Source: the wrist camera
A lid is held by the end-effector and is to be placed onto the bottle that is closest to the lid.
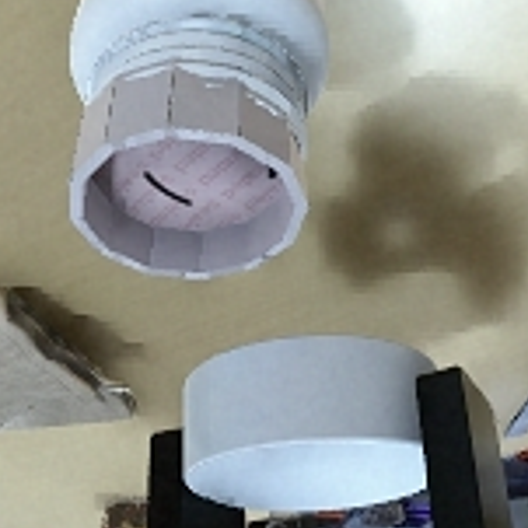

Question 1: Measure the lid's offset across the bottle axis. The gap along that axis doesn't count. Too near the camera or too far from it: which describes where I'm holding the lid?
Too far from it.
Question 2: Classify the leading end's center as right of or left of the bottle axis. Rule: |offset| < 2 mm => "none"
right
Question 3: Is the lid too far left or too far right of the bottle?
right
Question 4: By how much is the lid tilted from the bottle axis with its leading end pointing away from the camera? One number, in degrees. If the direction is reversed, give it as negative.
-1
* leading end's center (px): (312, 391)
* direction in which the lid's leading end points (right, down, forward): [-0.10, -0.74, 0.66]
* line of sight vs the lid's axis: 68°
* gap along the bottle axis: 19.4 mm
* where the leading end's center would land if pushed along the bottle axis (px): (303, 296)
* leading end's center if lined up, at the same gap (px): (183, 323)
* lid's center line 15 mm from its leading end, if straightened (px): (320, 472)
